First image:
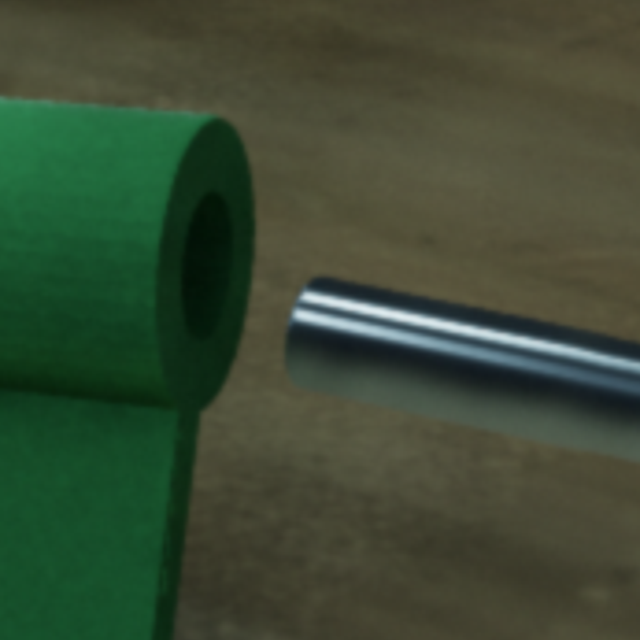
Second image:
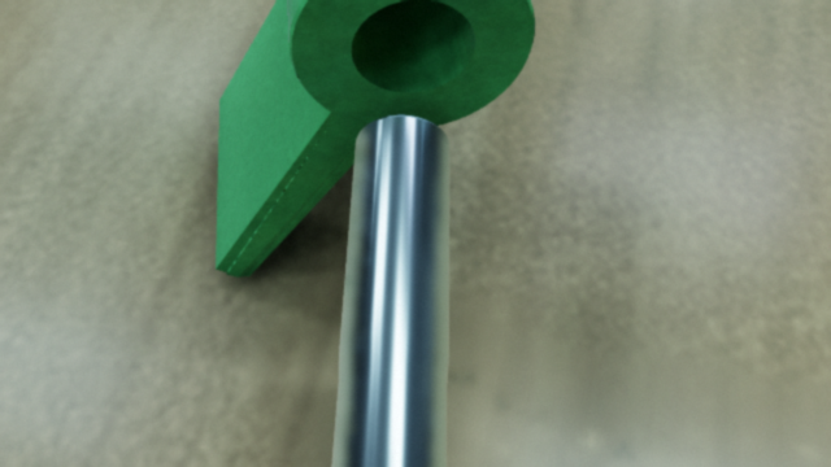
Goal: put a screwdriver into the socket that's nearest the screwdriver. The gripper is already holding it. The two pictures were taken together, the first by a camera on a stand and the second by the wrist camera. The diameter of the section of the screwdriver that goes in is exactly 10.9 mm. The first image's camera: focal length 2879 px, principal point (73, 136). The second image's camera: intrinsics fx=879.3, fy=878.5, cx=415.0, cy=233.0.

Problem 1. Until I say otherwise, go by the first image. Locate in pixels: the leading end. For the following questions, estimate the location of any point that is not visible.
(306, 331)
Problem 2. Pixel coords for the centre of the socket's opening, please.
(207, 266)
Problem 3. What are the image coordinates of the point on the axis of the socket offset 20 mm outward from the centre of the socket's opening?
(410, 286)
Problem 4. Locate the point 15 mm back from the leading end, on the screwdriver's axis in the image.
(456, 363)
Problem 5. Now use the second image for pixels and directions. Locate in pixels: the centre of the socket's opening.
(413, 48)
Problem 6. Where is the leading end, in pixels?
(402, 143)
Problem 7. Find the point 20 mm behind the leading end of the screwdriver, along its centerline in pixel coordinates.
(397, 297)
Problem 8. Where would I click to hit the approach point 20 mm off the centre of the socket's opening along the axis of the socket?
(434, 182)
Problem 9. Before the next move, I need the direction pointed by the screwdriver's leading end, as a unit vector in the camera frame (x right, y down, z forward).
[0.02, -0.84, 0.54]
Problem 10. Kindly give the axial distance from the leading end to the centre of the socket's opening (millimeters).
10.4
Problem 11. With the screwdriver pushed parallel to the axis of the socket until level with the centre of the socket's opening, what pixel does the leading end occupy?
(394, 78)
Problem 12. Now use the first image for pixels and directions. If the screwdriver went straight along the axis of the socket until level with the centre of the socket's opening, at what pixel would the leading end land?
(203, 320)
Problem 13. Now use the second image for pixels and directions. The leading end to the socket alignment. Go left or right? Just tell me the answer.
right
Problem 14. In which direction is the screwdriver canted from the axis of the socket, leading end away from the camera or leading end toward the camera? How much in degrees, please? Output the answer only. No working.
1 deg toward
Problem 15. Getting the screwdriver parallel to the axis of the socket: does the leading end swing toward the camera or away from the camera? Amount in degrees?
1 deg away
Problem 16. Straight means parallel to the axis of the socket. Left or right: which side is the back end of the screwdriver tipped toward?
Left
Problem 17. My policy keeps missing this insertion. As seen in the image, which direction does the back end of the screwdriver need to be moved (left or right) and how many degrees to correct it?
Right, 8 degrees
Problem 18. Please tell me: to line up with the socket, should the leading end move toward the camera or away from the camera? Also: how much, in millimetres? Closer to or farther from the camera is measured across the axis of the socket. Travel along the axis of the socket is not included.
4.4 mm toward
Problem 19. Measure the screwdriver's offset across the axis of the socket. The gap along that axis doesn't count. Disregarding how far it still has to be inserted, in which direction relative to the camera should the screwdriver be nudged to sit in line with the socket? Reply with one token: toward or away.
toward
